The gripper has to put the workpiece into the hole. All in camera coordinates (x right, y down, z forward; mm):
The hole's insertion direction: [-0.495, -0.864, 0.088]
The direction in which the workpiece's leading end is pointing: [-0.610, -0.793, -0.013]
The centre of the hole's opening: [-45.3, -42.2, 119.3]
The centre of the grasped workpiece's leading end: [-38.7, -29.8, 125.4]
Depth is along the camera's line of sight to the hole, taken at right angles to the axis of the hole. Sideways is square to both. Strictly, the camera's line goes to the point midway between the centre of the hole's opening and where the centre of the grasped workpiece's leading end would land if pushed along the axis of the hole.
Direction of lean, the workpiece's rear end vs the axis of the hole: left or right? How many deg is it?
9° right
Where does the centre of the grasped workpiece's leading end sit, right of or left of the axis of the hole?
Right
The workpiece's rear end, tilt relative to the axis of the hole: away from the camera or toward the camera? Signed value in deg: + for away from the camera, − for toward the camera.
+5
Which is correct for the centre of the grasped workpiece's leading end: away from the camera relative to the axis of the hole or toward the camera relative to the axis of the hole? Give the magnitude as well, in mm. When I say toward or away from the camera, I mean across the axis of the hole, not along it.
7 mm away
